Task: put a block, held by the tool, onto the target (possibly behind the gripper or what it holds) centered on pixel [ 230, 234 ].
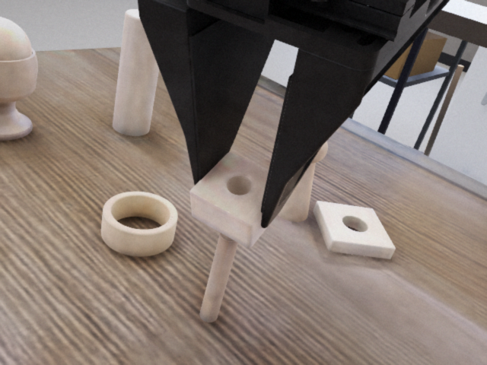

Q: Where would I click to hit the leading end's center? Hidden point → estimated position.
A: (238, 209)
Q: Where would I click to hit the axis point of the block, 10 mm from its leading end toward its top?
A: (238, 194)
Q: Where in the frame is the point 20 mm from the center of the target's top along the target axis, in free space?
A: (240, 196)
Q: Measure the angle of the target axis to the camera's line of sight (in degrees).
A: 53.7
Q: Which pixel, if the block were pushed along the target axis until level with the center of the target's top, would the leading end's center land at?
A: (232, 231)
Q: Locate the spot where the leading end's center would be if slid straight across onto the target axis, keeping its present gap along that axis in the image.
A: (235, 213)
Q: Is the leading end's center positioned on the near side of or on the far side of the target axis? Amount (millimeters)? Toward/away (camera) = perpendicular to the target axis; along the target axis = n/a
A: 3.2 mm to the far side
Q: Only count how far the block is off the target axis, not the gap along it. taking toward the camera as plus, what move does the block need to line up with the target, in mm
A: +3.2 mm
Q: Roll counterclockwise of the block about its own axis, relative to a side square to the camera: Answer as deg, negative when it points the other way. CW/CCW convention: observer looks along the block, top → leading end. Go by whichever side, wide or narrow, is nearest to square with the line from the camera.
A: -32.7
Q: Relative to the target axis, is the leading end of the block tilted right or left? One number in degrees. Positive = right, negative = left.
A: +8.6
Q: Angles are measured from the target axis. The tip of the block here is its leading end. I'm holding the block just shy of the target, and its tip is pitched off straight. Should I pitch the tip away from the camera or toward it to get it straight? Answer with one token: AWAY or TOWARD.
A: TOWARD
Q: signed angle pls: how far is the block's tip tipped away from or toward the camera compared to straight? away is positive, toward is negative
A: +18.6°
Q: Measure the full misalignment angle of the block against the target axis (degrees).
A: 20.4
